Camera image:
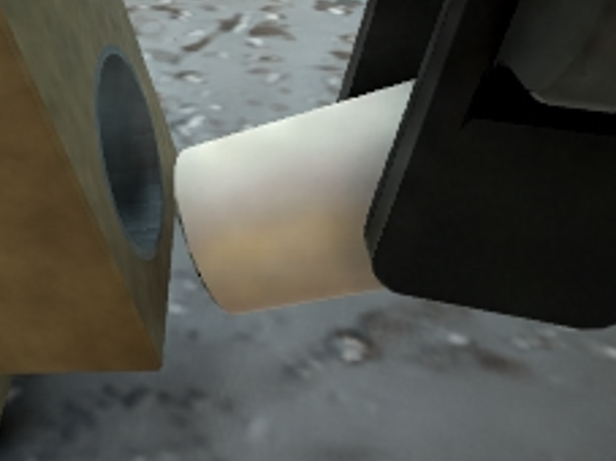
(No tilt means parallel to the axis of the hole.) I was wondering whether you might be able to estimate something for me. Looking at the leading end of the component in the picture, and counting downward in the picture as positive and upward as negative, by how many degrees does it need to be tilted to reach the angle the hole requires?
-7.5°

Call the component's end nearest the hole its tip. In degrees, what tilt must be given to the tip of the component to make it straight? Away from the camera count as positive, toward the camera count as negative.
-5.8°

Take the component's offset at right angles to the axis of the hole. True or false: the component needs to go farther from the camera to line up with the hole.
False

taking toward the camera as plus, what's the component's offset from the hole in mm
-7 mm

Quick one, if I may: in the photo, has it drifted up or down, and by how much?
Down, 12 mm
